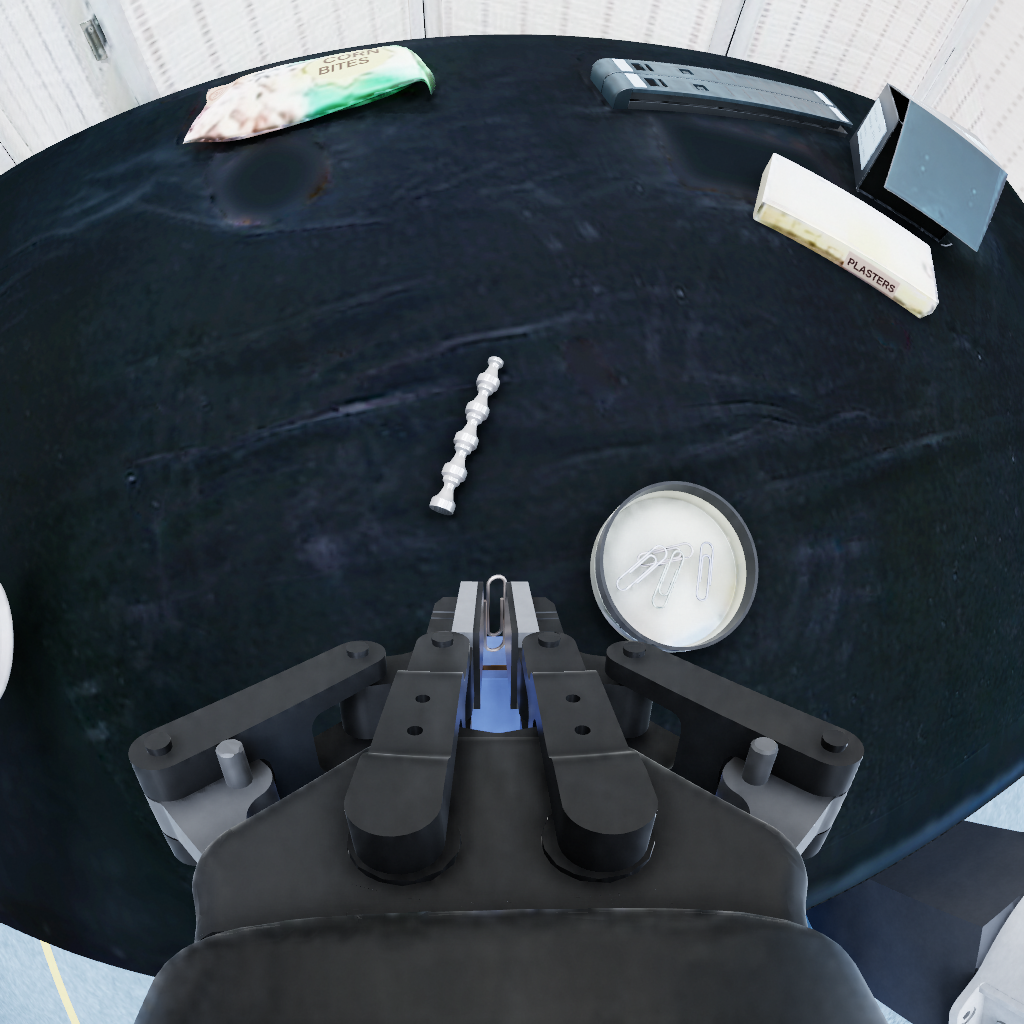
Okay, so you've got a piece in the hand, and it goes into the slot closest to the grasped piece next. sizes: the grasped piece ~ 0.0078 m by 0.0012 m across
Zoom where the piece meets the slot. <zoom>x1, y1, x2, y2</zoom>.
<zoom>430, 580, 610, 760</zoom>
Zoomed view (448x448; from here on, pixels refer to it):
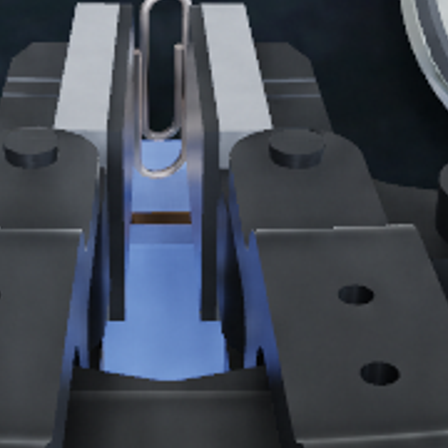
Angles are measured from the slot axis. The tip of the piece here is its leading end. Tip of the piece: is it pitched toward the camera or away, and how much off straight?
Away, 9.6°
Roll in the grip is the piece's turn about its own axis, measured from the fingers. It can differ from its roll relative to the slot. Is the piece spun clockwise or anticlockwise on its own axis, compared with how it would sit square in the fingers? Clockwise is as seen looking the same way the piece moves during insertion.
Anticlockwise
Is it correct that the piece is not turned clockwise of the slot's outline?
Yes
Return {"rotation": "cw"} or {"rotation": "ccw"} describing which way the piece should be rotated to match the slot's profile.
{"rotation": "cw"}
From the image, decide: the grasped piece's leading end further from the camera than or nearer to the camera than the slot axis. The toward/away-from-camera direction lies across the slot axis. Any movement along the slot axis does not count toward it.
Nearer
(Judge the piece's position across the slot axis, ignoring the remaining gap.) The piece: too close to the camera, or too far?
Too close
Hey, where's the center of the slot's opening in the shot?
(164, 218)
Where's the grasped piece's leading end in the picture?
(161, 177)
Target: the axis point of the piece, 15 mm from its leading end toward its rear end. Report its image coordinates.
(161, 82)
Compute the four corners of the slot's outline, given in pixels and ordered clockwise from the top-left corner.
(127, 212), (200, 211), (201, 223), (127, 224)
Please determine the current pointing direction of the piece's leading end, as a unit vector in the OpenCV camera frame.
[-0.02, 0.92, 0.38]
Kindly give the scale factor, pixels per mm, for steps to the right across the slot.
7.5
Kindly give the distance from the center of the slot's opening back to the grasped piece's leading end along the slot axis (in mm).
8.0
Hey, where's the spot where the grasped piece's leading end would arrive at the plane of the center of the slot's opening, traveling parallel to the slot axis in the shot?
(161, 230)
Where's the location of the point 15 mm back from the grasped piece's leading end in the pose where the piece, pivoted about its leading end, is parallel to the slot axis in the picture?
(161, 72)
